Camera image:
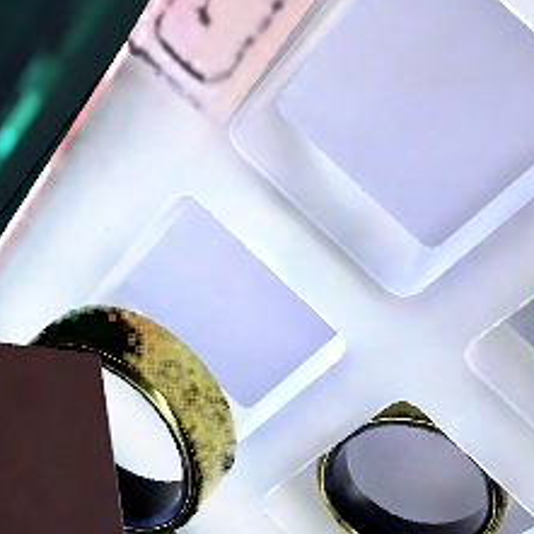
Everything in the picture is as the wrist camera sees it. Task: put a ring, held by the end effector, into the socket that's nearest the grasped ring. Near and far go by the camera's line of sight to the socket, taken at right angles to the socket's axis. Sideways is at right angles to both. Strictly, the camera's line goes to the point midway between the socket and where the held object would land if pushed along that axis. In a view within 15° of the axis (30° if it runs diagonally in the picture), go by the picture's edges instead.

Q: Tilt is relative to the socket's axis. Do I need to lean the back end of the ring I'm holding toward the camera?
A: Yes.

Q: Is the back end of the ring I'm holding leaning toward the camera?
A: No.

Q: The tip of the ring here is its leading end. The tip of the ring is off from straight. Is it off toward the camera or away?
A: toward

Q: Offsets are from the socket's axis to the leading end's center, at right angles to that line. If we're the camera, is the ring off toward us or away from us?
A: toward us

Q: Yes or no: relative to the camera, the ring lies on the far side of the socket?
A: No
